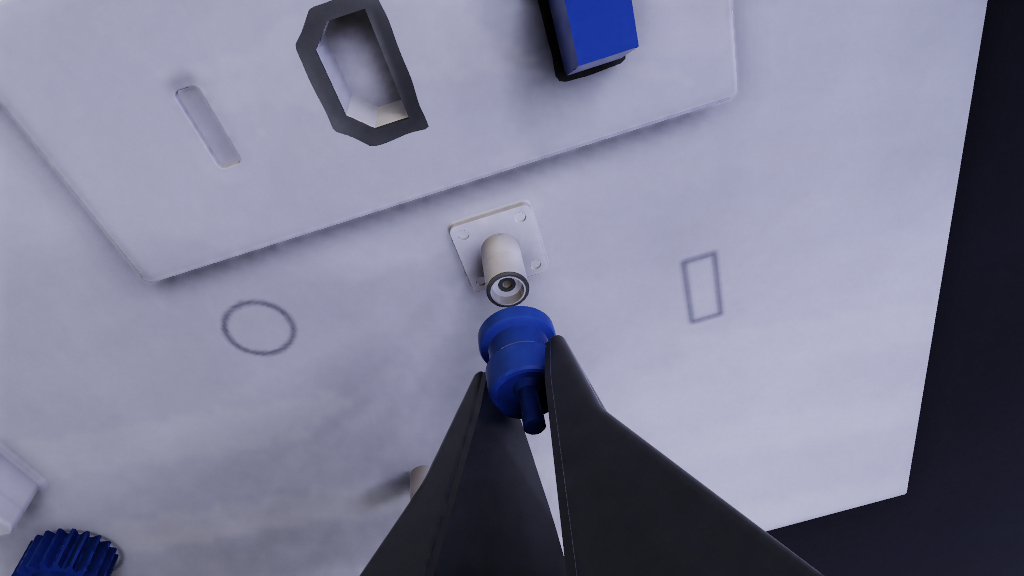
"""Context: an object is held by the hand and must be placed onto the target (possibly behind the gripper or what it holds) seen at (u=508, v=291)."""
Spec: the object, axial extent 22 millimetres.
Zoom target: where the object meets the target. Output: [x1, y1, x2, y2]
[340, 200, 610, 470]
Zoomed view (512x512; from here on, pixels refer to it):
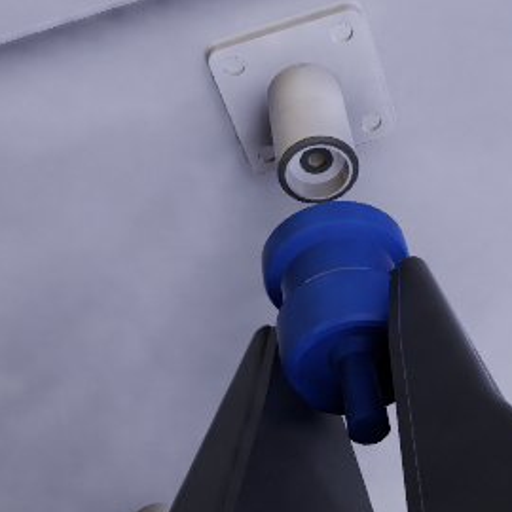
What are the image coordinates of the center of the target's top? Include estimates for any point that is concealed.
[318, 172]
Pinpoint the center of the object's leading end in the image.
[333, 253]
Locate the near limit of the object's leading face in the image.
[322, 199]
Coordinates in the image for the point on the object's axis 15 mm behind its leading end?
[357, 371]
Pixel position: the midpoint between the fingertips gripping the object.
[374, 342]
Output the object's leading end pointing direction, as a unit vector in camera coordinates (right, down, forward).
[-0.13, -0.62, 0.78]
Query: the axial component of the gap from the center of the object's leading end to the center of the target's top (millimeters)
10.7 mm
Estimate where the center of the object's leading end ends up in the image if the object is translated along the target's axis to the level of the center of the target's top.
[320, 187]
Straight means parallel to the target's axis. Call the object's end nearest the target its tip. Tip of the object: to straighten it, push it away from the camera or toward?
Away
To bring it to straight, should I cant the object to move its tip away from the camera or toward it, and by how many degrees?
Tip away from the camera, 3.3°
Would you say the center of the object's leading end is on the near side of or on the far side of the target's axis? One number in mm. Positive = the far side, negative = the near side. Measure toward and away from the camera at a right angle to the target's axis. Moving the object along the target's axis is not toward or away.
1.9
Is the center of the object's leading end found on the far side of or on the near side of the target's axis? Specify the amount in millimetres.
far side, 1.9 mm
